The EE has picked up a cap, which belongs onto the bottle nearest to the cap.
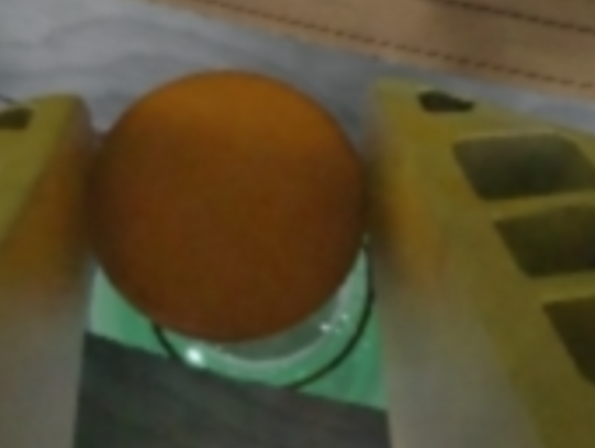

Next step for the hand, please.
Swing the cap's top 3.6° toward the top of the picture, pivoting on its bottom. Shift the cap 4 mm right and 6 mm toward the bottom of the picture. Then slide it straight on.

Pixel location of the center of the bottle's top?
(259, 271)

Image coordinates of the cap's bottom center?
(227, 217)

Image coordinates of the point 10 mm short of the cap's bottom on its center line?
(226, 205)

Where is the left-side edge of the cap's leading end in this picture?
(97, 212)

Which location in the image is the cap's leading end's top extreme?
(229, 94)

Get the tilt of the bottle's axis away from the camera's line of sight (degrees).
7.5°

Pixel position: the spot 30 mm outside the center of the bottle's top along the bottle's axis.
(262, 226)

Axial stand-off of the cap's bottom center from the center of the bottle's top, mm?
Can't tell exactly when looking along the axis: about 0 to 8 mm. A side view would help.

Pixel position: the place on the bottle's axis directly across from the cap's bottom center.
(259, 268)

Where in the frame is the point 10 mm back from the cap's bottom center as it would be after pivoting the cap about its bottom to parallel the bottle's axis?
(225, 199)

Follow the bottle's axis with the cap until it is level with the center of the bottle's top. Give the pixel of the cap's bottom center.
(228, 222)
